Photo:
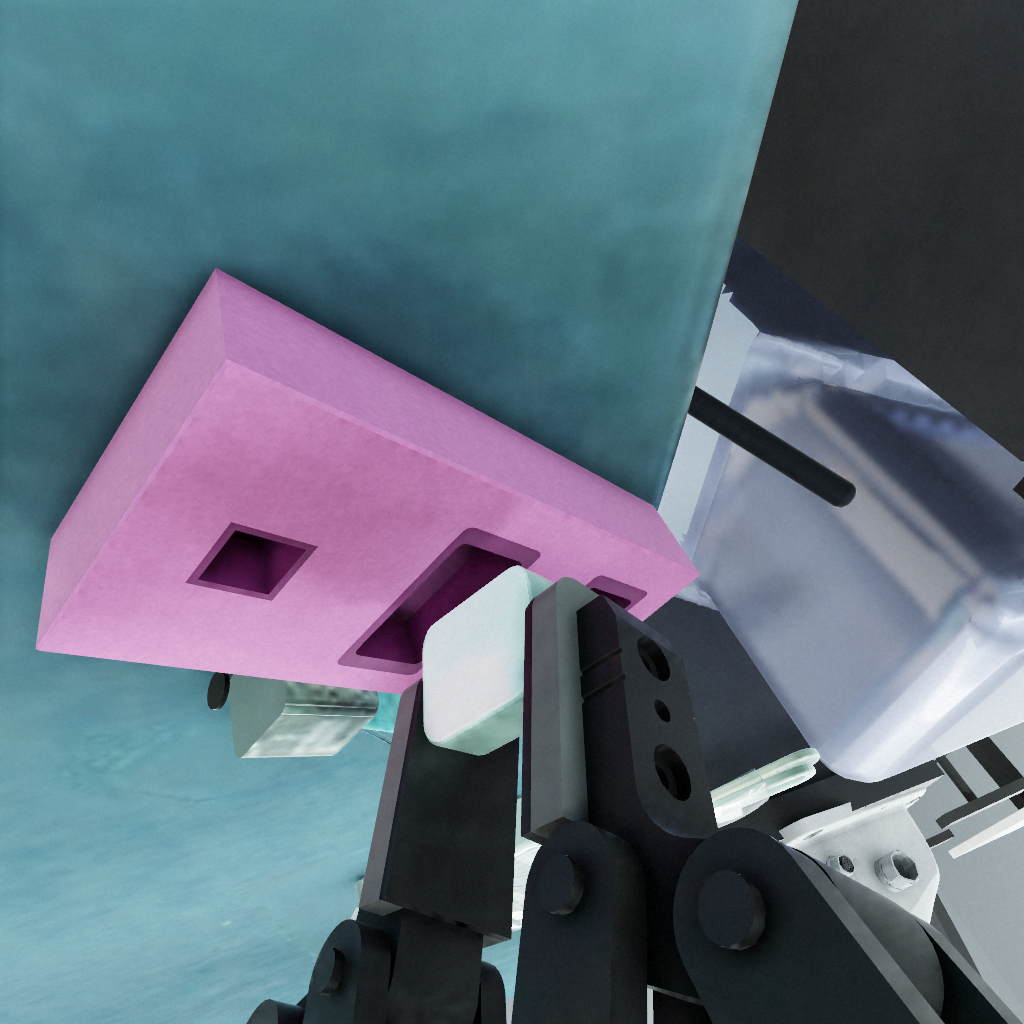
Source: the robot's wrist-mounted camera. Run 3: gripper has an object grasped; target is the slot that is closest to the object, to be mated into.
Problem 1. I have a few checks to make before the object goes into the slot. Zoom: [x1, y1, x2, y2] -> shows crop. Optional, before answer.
[260, 360, 670, 770]
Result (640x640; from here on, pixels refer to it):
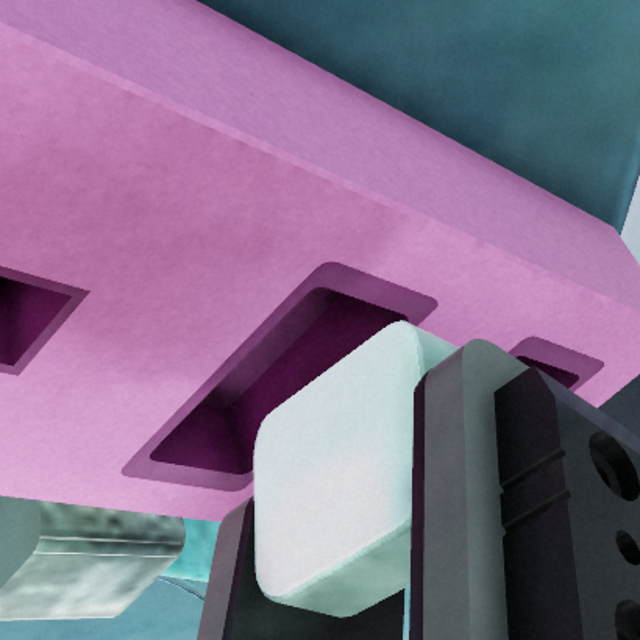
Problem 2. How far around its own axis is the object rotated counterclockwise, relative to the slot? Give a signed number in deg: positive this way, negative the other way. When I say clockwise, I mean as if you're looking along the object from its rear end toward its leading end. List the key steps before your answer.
Across its leading end, its midline runs from [324, 372] to [391, 400]
Matched to the slot, that would run from [325, 371] to [390, 401]
So it's rolled about 2° counterclockwise
=> 2
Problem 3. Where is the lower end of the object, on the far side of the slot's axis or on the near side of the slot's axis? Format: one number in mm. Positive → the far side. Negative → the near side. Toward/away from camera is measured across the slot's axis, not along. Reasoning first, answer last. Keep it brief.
Leading end at [358, 386], slot at [277, 389]
Gap along the axis ≈ 7.7 mm
Pushed straight in, it lands at [337, 333]
Its miss has a component of 30.7 px to the near side
Scale that way ≈ 4.87 px/mm
Offset = 30.7 / 4.87 = 6.3 mm
=> -6.3
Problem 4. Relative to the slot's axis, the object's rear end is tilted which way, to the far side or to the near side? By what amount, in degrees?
near side, 2°
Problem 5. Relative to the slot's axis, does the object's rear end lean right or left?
left
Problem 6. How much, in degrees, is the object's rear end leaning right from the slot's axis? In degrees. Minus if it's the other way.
-15
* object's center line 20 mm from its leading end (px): [370, 559]
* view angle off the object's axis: 56°
